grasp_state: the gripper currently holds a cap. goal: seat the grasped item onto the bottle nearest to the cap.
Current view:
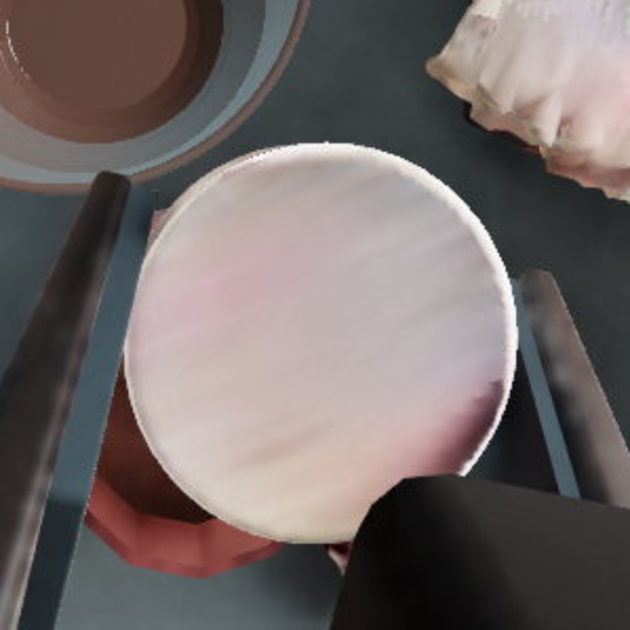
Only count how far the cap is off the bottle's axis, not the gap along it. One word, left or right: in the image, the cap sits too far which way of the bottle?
right
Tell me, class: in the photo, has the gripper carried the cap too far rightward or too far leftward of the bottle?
It has carried it too far rightward.
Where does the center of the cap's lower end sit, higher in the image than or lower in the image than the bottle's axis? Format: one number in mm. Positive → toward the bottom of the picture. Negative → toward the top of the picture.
-15.1
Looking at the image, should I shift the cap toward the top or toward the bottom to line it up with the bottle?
Shift it toward the bottom of the image.
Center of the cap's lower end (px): (302, 315)
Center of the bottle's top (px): (203, 433)
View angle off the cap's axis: 12°
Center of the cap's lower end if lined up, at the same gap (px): (205, 447)
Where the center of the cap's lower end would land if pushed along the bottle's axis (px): (295, 308)
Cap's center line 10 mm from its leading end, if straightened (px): (314, 328)
